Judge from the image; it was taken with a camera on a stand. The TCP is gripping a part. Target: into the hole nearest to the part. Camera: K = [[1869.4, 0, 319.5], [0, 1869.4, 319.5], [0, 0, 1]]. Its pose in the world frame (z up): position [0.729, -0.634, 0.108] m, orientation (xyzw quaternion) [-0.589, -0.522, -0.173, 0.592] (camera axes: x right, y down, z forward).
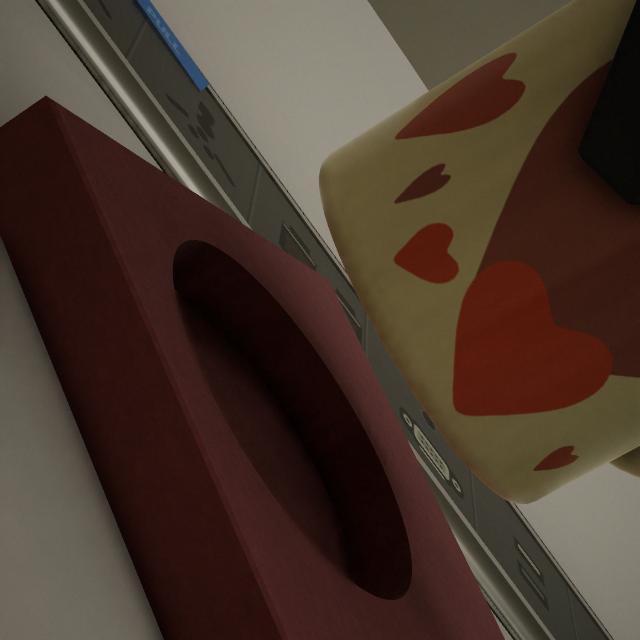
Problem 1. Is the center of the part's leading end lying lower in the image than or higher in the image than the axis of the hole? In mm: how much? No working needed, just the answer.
Higher, 1 mm

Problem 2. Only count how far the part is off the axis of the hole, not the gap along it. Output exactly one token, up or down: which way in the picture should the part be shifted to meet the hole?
down

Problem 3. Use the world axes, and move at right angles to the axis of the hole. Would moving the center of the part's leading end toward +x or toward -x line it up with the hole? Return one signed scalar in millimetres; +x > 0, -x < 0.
6

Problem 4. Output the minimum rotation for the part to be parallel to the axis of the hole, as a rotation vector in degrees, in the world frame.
[1, -1, 0]

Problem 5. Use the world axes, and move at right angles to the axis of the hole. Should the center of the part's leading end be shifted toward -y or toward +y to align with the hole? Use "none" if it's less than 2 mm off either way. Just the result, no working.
-y

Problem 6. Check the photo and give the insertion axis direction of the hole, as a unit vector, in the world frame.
[0.00, 0.00, -1.00]

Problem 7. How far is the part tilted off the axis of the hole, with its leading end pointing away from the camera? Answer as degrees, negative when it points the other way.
-0.8

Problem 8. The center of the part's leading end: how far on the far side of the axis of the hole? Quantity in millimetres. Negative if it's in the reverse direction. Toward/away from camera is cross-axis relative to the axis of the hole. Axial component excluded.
14
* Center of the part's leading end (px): (420, 333)
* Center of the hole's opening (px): (297, 416)
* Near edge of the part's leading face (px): (385, 354)
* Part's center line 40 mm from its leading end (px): (594, 232)
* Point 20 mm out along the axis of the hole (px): (381, 363)
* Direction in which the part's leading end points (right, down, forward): [-0.84, 0.49, 0.23]
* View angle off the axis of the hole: 74.0 deg
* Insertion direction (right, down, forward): [-0.82, 0.52, 0.24]
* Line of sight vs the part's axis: 79.3 deg
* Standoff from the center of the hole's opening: 27 mm
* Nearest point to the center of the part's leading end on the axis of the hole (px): (410, 345)
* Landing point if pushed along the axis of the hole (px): (310, 401)
